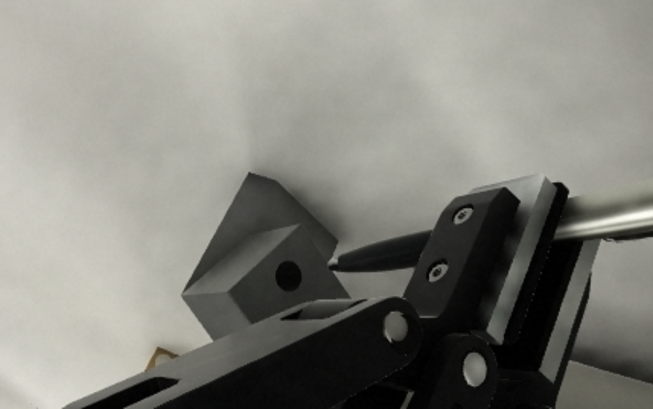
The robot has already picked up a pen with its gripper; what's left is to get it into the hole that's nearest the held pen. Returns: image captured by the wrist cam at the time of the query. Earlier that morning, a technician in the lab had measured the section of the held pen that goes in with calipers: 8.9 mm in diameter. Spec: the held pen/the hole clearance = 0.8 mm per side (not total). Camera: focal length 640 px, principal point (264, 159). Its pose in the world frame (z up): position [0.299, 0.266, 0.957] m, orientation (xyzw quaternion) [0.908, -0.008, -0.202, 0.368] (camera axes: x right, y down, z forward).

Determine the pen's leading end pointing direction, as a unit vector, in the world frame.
[-0.76, -0.63, -0.16]

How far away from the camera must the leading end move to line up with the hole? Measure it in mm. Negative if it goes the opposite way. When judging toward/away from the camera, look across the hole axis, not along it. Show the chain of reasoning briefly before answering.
Leading end at (331, 265), hole at (288, 276)
Gap along the axis ≈ 22.8 mm
Pushed straight in, it lands at (291, 270)
Its miss has a component of 3.8 px further from the camera
Scale that way ≈ 2.49 px/mm
Offset = 3.8 / 2.49 = 1.5 mm
So: -1.5

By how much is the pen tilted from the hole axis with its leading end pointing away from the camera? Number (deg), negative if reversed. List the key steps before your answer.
If it were straight, the pen would be seen about 36° from end-on
It's seen about 39° from end-on
Its back end leans 39 - 36 = 3° further from the camera, so its leading end points nearer to the camera
So: -3

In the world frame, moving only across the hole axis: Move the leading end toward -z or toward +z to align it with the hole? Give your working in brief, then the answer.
Move toward the bottom of the picture ≈ 1.8 mm, along [0.30, -0.61, 0.73]
Move further from the camera ≈ -1.5 mm, along [0.60, -0.48, -0.65]
z: 1.8 × 0.73 + -1.5 × -0.65 = 2.3 mm
So: +z

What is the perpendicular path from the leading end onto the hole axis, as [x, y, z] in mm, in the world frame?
[-0.4, -0.4, 2.3]

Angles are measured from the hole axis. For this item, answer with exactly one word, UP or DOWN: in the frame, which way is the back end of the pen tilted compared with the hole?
UP

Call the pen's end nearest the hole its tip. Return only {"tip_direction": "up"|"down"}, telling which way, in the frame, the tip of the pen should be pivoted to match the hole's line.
{"tip_direction": "up"}

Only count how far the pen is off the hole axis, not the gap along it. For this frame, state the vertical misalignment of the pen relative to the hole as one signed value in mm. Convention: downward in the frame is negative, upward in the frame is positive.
+1.8 mm

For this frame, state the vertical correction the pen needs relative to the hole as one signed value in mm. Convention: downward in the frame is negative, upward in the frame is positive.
-1.8 mm

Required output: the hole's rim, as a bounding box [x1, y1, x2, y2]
[275, 260, 301, 292]

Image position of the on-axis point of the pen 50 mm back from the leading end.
(456, 242)

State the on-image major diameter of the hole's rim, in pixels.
31 px

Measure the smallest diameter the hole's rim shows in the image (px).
26 px

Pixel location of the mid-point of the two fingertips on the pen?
(537, 212)

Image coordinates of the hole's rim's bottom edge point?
(290, 291)

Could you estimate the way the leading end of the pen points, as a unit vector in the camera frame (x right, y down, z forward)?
[-0.53, 0.25, 0.81]

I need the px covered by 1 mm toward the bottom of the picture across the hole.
3.0

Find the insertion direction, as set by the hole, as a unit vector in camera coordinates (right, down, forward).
[-0.50, 0.21, 0.84]
